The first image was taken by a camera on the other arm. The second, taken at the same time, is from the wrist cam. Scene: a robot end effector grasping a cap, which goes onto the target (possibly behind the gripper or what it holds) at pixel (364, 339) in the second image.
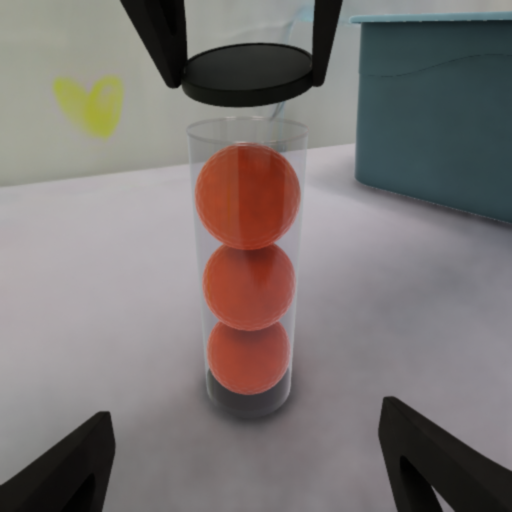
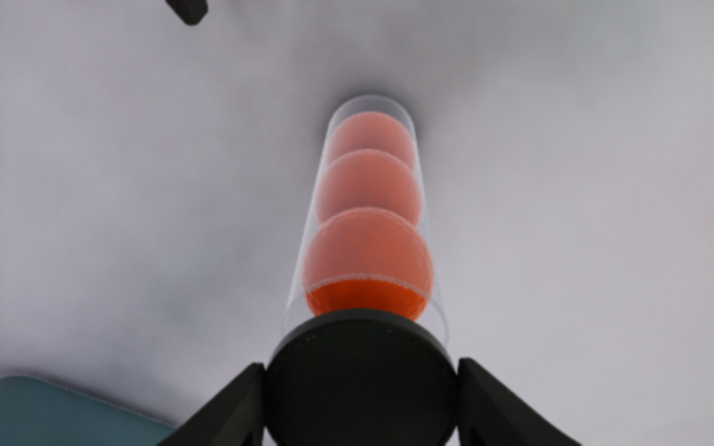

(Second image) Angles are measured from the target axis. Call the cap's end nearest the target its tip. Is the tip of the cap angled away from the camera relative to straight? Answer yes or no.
yes
